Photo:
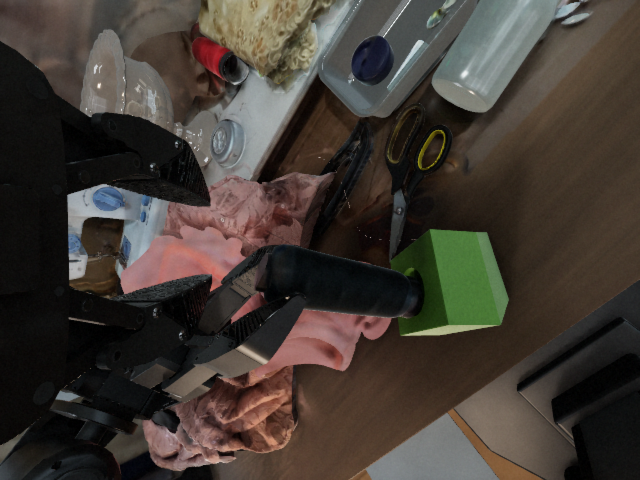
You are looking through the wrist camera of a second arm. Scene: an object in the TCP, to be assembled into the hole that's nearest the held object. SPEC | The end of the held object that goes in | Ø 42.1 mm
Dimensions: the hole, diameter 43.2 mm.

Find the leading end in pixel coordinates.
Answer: (409, 296)
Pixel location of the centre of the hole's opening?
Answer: (411, 291)
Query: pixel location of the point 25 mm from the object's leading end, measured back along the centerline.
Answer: (384, 292)
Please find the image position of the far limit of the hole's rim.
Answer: (400, 291)
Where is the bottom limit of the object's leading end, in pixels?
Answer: (407, 318)
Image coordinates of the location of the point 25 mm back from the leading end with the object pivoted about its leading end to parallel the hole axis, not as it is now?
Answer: (382, 296)
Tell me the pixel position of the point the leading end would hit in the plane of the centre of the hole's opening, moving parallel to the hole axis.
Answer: (414, 297)
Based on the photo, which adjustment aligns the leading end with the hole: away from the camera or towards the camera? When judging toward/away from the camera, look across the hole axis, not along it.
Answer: Away
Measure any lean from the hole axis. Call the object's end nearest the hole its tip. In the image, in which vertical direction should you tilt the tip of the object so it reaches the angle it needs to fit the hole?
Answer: Up
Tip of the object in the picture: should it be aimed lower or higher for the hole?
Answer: higher
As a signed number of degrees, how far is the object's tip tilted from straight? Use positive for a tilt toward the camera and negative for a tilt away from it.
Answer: -6.4°
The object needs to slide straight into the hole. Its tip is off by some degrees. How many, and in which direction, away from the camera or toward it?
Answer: 6.4 degrees, away from the camera.
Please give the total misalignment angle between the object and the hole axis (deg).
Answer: 10.0
